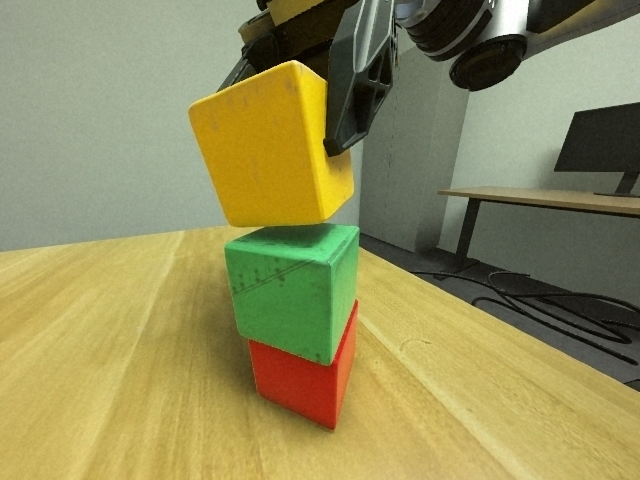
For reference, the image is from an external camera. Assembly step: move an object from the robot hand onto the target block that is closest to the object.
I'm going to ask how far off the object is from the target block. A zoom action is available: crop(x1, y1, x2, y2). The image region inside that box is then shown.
crop(120, 40, 400, 320)
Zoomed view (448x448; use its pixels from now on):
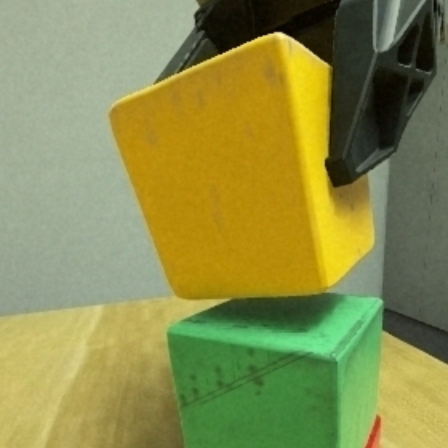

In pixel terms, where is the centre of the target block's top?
[287, 309]

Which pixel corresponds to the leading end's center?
[285, 272]

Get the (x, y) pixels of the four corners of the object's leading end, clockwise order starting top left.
[172, 302], [261, 259], [377, 247], [328, 296]

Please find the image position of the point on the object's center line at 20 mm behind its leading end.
[266, 191]

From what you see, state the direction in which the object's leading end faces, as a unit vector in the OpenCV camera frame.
[0.18, 0.91, 0.38]

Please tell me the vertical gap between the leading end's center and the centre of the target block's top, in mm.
7.5

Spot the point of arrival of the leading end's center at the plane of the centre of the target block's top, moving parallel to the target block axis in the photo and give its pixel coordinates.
[286, 299]

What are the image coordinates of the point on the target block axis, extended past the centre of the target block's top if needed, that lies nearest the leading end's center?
[286, 279]

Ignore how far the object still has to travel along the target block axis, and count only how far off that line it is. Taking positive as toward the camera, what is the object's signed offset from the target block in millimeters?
-8.6 mm

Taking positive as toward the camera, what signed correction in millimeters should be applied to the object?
+8.6 mm

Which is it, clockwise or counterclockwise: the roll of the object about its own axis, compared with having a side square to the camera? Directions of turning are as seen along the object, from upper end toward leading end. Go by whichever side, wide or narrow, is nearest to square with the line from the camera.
clockwise

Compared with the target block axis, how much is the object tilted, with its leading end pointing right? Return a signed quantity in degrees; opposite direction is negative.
+10

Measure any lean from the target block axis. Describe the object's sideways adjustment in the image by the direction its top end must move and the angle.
Right, 10°

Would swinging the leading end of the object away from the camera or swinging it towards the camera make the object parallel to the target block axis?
towards
